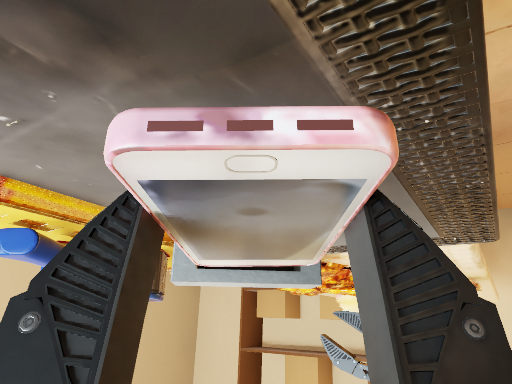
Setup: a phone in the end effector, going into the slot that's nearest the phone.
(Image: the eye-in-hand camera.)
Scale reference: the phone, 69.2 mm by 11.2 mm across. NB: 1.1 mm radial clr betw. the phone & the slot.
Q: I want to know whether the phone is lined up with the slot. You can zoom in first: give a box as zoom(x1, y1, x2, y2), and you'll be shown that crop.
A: zoom(160, 60, 470, 370)
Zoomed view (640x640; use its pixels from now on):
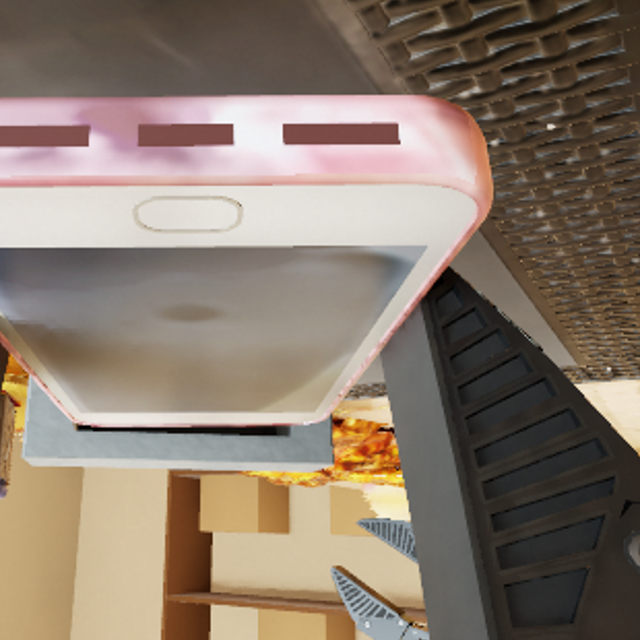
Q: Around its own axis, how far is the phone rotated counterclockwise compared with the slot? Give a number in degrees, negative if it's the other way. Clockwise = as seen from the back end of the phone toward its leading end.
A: +1
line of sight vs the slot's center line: 10°
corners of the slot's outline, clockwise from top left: (75, 388), (292, 395), (293, 436), (72, 430)
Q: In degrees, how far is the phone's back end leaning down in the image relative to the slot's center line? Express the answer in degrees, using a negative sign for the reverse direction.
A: -3
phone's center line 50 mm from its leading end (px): (196, 360)
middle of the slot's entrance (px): (184, 412)
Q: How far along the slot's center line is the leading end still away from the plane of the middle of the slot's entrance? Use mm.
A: Unclear when looking along the axis: about 14 to 40 mm. A side view would help.
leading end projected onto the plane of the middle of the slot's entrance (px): (186, 425)
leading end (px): (198, 407)
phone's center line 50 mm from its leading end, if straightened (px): (222, 370)
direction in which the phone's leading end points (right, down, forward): [0.01, 0.37, 0.93]
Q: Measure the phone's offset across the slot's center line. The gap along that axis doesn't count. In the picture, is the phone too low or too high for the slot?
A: It's too low in the picture.
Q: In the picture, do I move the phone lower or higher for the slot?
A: Move it higher in the picture.
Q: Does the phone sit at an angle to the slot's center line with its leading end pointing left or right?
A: right
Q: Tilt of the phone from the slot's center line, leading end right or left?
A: right
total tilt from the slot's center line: 7°
